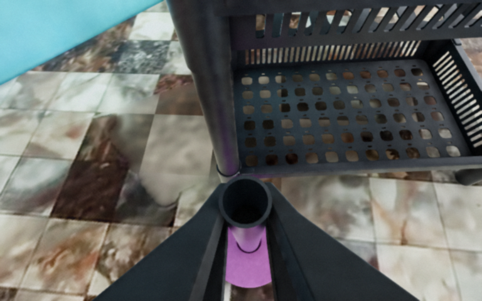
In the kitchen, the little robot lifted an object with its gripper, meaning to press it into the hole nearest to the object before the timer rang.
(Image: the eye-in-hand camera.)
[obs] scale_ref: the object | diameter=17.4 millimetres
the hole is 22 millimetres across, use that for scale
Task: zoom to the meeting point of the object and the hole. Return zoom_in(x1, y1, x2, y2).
zoom_in(190, 200, 290, 300)
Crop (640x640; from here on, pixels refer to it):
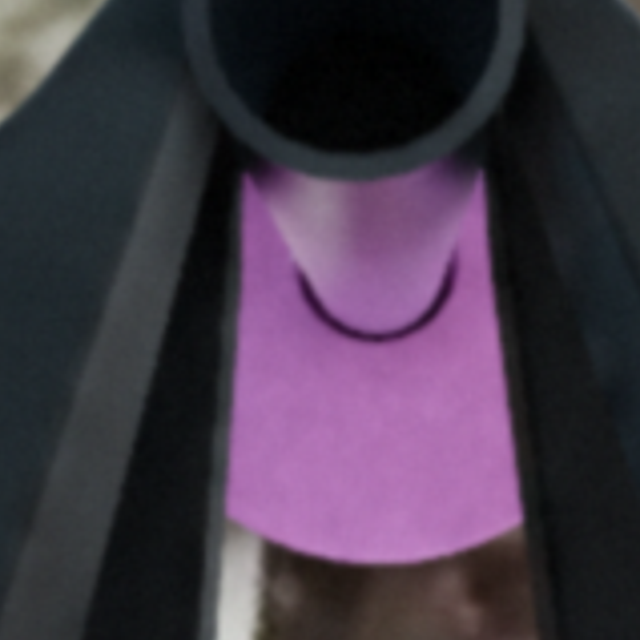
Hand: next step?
Tilt the object's upper end 2° up in the image, pivoting on its leading end. Then push it straight in.
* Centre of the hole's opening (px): (375, 252)
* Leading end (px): (376, 261)
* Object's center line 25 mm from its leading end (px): (374, 241)
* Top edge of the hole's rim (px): (374, 165)
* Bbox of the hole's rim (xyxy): [291, 166, 459, 342]
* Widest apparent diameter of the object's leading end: 143 px
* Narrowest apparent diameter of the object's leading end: 135 px
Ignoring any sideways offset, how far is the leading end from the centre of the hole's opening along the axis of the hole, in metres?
Hard to tell from nearly end-on: roughly 0.000 to 0.008 m. A side view would help.
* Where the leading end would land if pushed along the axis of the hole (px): (376, 264)
